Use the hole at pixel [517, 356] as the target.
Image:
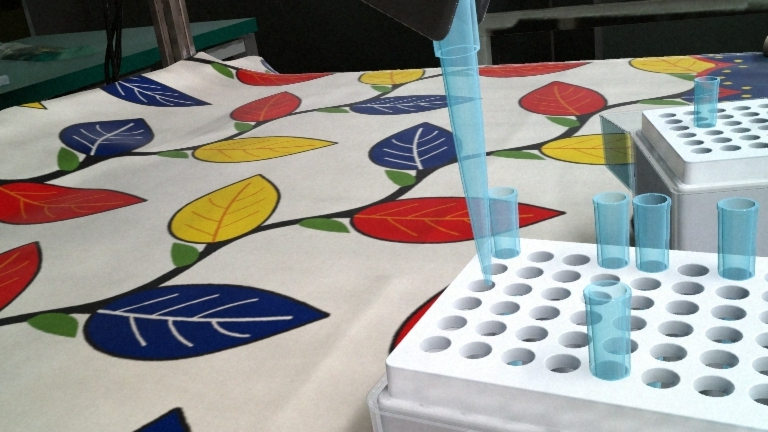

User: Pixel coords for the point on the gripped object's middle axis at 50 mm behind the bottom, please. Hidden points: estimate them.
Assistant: [458, 61]

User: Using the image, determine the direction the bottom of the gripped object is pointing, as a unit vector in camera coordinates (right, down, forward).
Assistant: [0.17, 0.89, 0.42]

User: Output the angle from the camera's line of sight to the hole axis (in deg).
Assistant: 58 degrees

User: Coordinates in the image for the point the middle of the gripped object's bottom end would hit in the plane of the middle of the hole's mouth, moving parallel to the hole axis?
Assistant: [495, 362]

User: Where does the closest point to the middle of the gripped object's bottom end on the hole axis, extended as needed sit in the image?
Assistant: [511, 277]

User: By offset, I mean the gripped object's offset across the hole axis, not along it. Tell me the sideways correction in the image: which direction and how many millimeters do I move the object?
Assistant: Right, 5 mm

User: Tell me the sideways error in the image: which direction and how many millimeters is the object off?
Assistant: Left, 5 mm

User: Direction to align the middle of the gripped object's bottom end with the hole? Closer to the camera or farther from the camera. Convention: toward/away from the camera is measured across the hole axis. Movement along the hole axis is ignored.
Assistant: Farther

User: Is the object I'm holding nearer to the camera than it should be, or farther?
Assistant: It's nearer than it should be.

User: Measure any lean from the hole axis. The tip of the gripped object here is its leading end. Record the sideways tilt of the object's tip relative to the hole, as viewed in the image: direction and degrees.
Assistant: Right, 2°

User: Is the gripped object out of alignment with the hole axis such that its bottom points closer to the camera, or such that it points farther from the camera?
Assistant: Farther

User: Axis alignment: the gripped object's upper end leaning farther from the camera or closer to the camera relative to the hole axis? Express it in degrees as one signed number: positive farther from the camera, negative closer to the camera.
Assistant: -4
